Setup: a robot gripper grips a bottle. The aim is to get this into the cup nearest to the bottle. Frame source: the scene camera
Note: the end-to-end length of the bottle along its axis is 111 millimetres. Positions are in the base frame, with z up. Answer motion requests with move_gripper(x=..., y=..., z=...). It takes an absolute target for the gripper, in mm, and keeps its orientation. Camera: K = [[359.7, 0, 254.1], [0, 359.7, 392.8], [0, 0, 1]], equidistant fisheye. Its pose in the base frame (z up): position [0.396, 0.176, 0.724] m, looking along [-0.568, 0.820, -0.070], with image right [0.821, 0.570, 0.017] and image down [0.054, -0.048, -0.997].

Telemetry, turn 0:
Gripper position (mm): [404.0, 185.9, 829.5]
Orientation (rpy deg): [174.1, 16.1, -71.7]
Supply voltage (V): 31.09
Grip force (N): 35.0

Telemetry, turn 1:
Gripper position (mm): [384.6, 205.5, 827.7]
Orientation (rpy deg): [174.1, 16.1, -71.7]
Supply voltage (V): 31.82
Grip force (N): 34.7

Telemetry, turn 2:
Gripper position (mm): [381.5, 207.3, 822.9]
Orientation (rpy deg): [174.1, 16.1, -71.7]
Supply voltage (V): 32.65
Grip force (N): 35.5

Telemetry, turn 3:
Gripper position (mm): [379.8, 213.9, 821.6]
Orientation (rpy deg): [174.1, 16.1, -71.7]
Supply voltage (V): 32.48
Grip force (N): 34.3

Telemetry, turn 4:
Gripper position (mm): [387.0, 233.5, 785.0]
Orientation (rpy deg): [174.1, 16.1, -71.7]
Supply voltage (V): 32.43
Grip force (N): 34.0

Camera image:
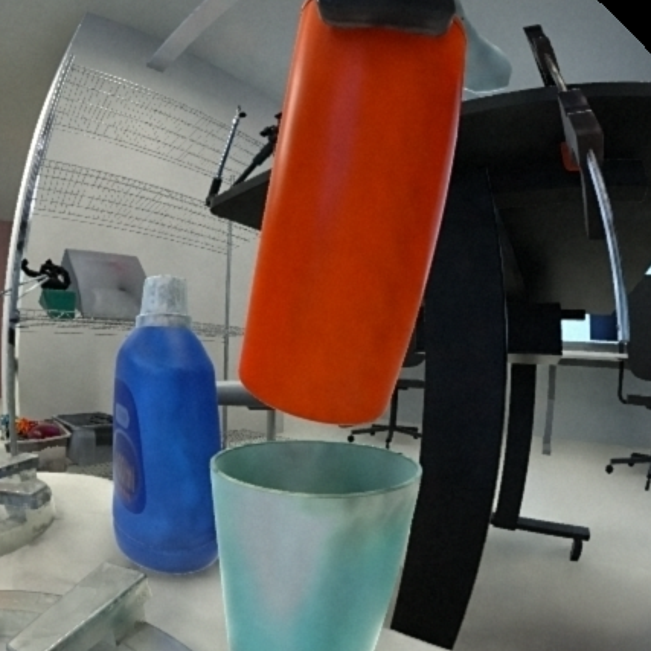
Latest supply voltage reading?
32.43 V
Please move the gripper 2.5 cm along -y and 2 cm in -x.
move_gripper(x=367.0, y=208.5, z=785.0)
